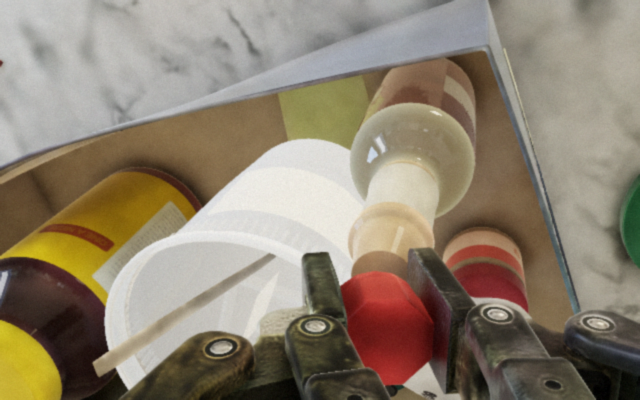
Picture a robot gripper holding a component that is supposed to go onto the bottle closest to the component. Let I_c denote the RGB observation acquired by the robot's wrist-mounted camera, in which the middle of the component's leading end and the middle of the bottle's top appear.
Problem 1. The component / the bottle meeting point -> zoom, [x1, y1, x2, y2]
[280, 200, 460, 380]
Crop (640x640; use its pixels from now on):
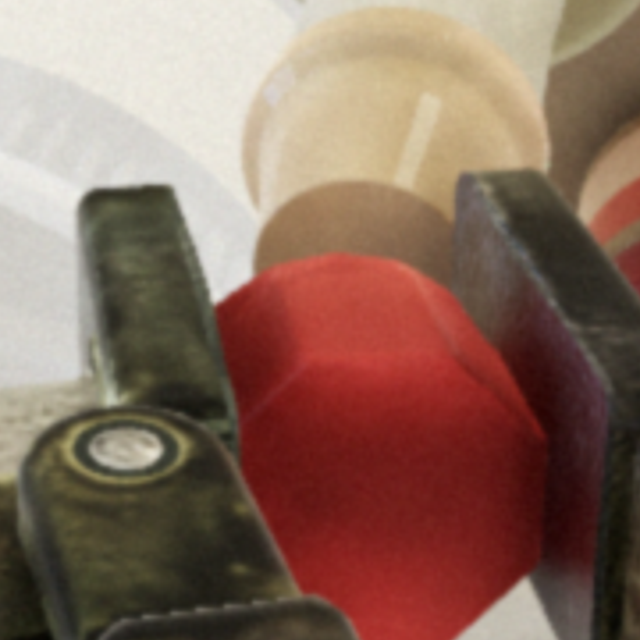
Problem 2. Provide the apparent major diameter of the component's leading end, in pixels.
326
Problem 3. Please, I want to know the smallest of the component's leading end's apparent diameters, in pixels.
287
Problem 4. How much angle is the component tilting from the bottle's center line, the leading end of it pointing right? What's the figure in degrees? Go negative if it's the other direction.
-17
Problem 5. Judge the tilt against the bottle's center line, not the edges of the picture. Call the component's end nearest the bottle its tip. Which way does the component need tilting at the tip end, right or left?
Right
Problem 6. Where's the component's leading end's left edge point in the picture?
x=169, y=383
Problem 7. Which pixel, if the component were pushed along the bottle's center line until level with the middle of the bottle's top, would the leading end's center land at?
x=361, y=283
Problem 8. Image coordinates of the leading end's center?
x=332, y=403
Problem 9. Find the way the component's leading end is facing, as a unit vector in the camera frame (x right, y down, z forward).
[-0.11, -0.32, 0.94]
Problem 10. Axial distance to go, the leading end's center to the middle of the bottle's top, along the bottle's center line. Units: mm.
16.2 mm
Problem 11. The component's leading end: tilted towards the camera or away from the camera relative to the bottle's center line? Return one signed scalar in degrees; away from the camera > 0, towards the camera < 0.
10
